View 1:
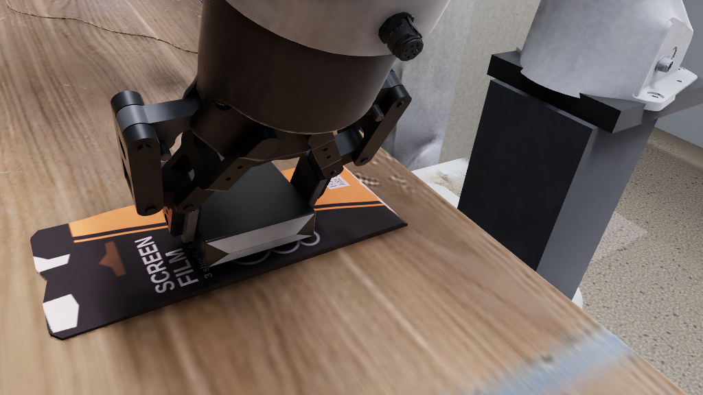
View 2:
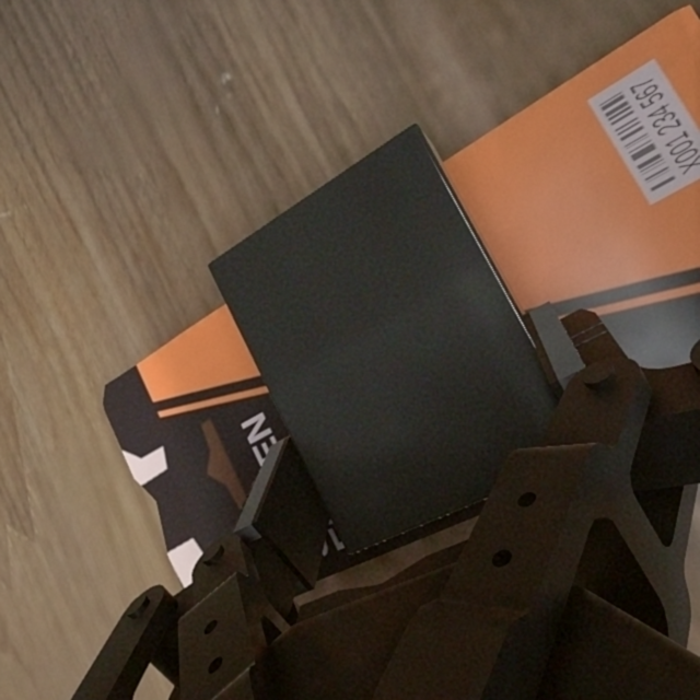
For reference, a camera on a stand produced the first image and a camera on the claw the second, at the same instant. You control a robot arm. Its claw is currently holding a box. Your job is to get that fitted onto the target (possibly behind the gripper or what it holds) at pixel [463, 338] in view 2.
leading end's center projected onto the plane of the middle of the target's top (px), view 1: (234, 214)
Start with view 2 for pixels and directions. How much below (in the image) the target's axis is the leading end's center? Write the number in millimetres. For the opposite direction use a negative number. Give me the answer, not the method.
1.9
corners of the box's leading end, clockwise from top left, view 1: (161, 186), (256, 166), (314, 236), (206, 268)
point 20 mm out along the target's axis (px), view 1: (261, 188)
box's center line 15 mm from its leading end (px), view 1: (234, 191)
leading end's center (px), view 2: (399, 344)
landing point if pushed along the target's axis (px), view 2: (403, 344)
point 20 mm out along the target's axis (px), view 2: (449, 340)
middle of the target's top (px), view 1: (262, 214)
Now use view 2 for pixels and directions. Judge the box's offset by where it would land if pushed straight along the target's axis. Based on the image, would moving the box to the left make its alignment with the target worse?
Yes
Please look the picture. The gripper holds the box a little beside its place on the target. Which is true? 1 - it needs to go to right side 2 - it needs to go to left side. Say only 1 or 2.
1
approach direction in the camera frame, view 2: [0.35, -0.05, 0.93]
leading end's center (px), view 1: (234, 210)
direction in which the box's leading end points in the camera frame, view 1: [-0.11, 0.82, 0.57]
